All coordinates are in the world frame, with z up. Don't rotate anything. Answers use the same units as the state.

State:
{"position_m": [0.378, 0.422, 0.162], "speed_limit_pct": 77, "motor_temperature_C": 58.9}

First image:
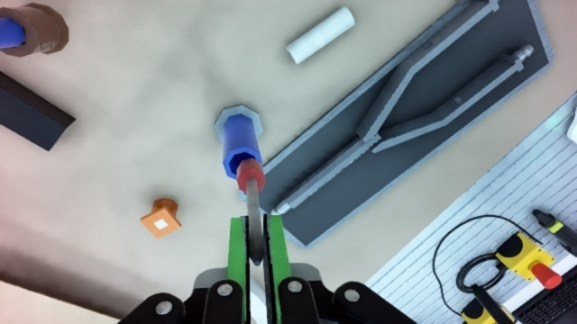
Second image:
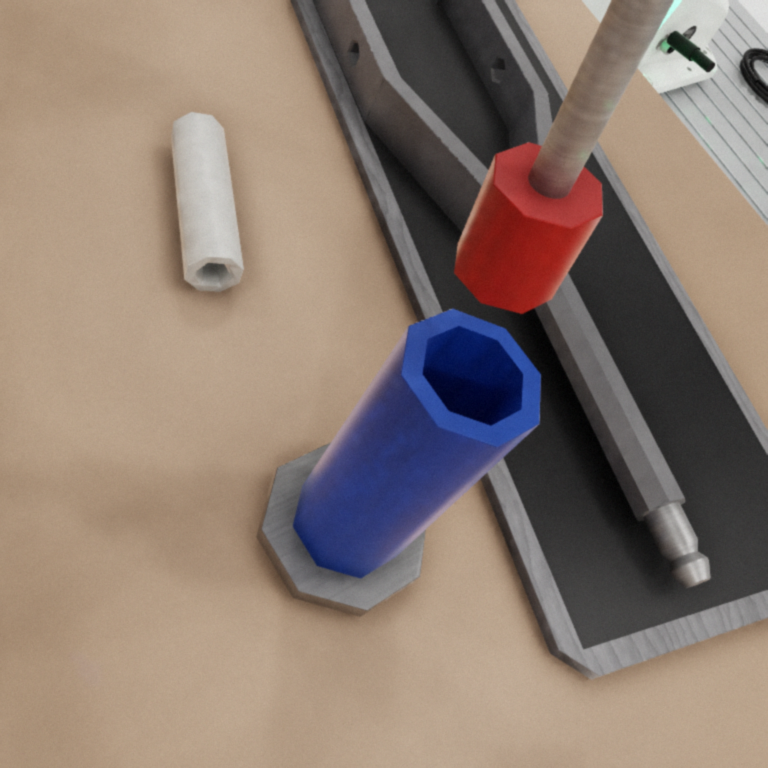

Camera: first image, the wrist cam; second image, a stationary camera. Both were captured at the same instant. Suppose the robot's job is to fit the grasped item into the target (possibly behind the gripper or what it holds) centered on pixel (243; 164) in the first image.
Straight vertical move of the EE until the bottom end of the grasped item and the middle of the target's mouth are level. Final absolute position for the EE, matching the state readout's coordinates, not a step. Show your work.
Now at [0.378, 0.422, 0.162]
Move by [0.000, 0.000, -0.023]
x: 0.378 + 0.000 = 0.378
y: 0.422 + 0.000 = 0.422
z: 0.162 - 0.023 = 0.139
=> [0.378, 0.422, 0.139]
